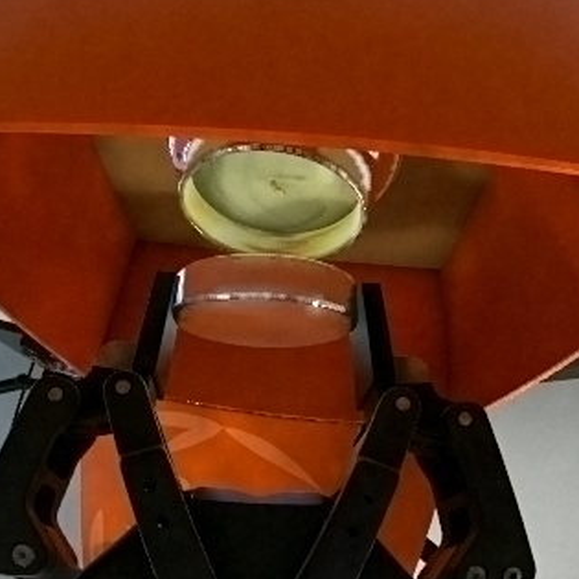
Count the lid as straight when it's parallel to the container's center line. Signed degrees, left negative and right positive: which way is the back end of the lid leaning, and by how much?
+6°
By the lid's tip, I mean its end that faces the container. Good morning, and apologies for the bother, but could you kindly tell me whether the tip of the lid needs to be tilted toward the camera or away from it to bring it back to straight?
Away
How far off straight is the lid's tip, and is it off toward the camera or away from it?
6°, toward the camera
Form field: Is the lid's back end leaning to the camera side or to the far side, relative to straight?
The back end leans 6° to the far side.
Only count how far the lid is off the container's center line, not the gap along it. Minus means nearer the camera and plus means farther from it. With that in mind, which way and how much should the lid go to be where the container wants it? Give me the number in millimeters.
-30 mm
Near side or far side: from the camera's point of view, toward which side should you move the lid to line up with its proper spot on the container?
Near side
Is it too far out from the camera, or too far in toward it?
Too far out from the camera, 30 mm.
